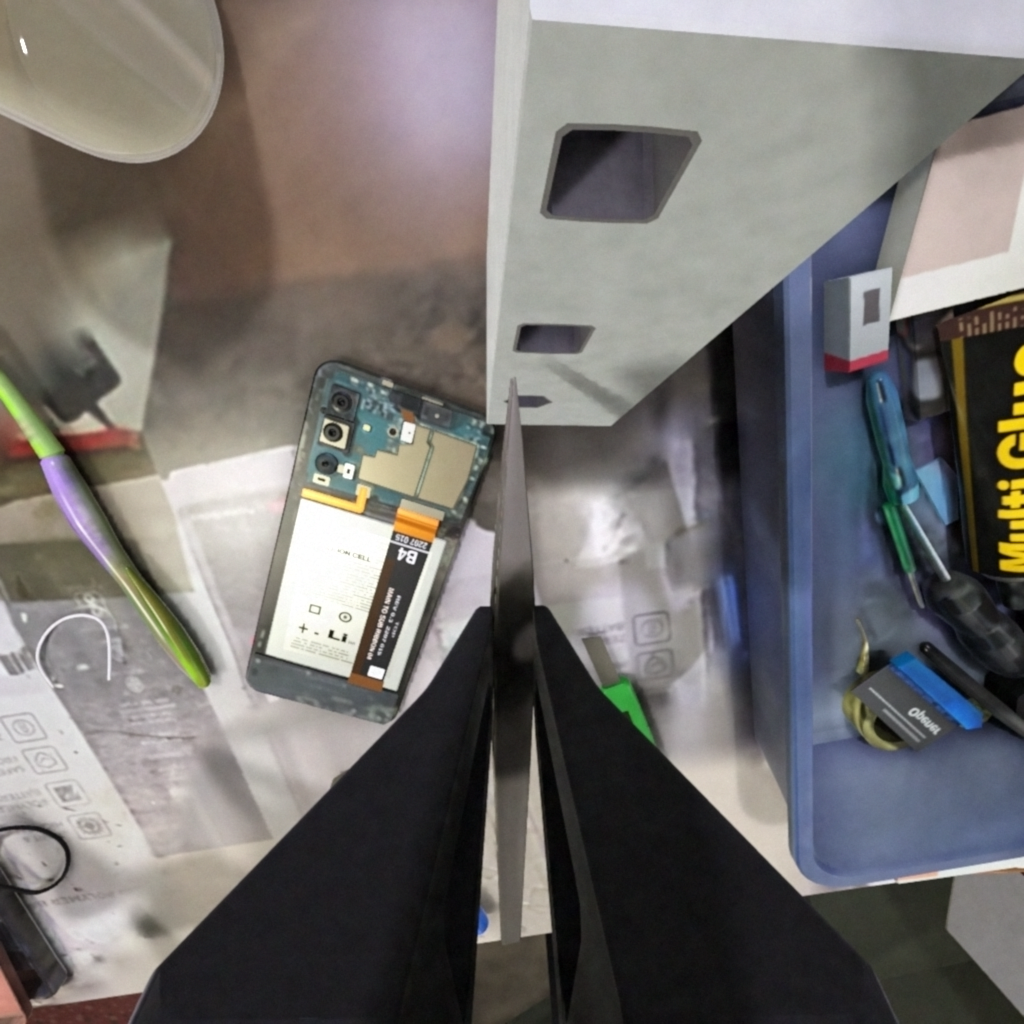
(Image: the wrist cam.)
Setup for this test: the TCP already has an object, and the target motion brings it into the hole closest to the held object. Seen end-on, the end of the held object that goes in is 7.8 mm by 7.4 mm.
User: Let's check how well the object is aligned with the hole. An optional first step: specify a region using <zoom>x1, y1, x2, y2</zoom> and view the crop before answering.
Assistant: <zoom>370, 250, 620, 500</zoom>
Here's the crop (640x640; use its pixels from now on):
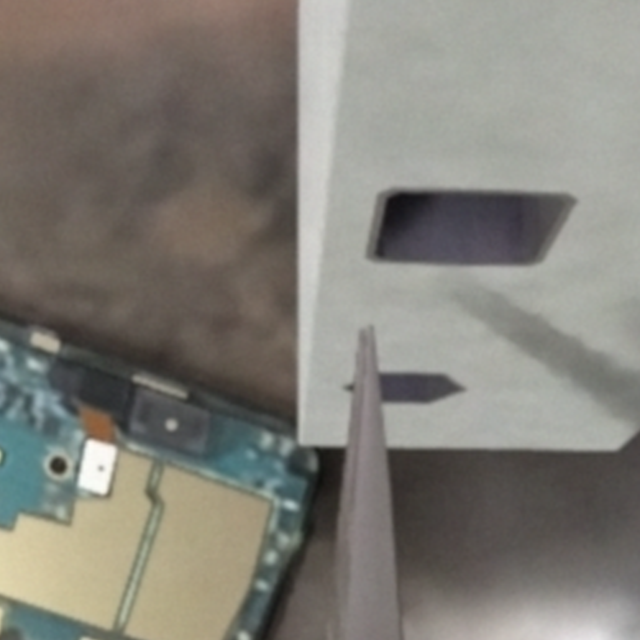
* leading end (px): (366, 326)
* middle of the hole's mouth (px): (465, 230)
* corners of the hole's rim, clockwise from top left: (387, 190), (570, 196), (532, 264), (372, 260)
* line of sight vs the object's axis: 84°
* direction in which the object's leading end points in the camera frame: [0.00, -0.99, -0.17]
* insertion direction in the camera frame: [0.00, -1.00, 0.06]
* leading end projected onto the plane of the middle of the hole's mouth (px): (366, 236)
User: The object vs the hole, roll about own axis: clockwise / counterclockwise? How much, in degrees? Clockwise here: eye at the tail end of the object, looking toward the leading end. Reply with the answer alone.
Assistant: 8° clockwise
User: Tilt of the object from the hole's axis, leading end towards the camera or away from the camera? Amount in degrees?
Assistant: 13° towards
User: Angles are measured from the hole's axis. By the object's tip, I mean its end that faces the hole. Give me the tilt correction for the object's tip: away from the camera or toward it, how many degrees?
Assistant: Away from the camera, 13°
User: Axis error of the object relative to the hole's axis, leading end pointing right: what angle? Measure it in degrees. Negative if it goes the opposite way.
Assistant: 1
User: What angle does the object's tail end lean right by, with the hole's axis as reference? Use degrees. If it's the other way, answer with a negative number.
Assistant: -1
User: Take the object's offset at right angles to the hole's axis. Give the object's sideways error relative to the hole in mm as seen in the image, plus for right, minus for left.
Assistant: -7.8 mm
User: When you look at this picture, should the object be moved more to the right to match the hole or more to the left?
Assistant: right
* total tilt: 13°
